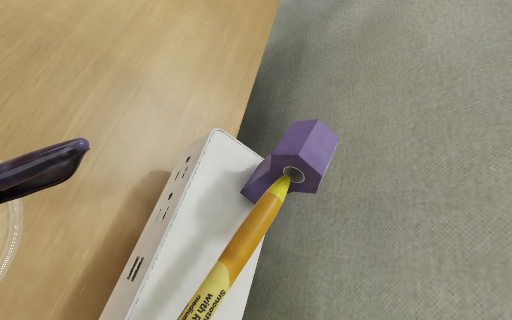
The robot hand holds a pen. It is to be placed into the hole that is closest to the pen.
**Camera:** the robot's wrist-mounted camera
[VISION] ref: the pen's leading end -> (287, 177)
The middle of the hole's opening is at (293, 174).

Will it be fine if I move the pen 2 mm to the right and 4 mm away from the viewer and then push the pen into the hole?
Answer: Not yet. That move goes the wrong way. Tilt the pen's back end 3 degrees to the right and 4 degrees toward the viewer, pivoting on its leading end. Move the pen 2 mm to the right and 4 mm toward the viewer. Then slide it straight in.
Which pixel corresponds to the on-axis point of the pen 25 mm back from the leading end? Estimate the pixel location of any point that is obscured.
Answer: (264, 212)
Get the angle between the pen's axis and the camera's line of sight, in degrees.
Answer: 59
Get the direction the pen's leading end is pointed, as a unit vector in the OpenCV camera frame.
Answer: [0.53, -0.68, 0.51]
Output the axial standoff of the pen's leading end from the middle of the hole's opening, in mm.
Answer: 1
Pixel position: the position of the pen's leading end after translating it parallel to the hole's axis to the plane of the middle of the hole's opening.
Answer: (287, 176)
